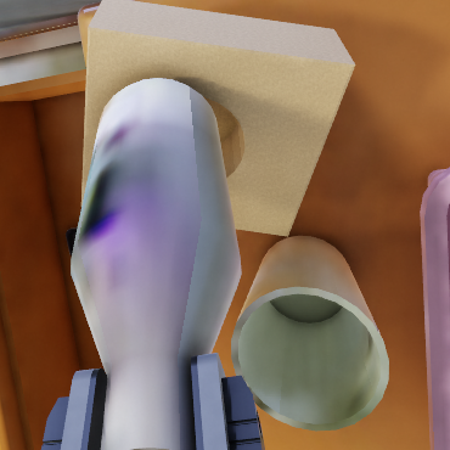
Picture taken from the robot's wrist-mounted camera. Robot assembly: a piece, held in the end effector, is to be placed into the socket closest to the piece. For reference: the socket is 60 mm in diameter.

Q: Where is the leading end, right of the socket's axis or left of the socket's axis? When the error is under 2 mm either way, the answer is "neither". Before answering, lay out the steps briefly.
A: Leading end at (158, 123), socket at (185, 146)
Gap along the axis ≈ 5.2 mm
Pushed straight in, it lands at (159, 118)
Its miss has a component of 29.3 px left
Scale that way ≈ 1.97 px/mm
Offset = 29.3 / 1.97 = 14.9 mm
Answer: left
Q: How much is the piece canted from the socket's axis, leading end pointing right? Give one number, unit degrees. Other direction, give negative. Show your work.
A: Leading end at (158, 123)
50 mm back along its center line: (157, 190)
If it were straight, that would be at (148, 190)
The difference has a component of 8.3 px right
At about 2.46 px/mm, that's 8.3 / 2.46 = 3.4 mm
Its tail end leans asin(3.4 / 50) = 4° that way, so its leading end points left
Answer: -4
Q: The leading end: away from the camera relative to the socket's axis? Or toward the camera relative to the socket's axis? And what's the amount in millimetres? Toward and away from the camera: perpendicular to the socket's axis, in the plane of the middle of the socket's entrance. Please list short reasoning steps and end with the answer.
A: Leading end at (158, 123), socket at (185, 146)
Gap along the axis ≈ 5.2 mm
Pushed straight in, it lands at (159, 118)
Its miss has a component of 25.1 px toward the camera
Scale that way ≈ 1.63 px/mm
Offset = 25.1 / 1.63 = 15.4 mm
Answer: 15.4 mm toward
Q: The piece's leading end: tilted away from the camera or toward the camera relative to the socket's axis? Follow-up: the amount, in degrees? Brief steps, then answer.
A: Leading end at (158, 123)
50 mm back along its center line: (157, 190)
If it were straight, that would be at (148, 190)
The difference has a component of 0.4 px toward the camera
At about 1.88 px/mm, that's 0.4 / 1.88 = 0.2 mm
Its tail end leans asin(0.2 / 50) = 0° that way
Answer: 0 degrees
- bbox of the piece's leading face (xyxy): [105, 76, 211, 165]
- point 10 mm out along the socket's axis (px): (185, 157)
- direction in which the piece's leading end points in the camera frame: [0.02, -0.57, 0.82]
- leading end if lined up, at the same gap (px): (185, 151)
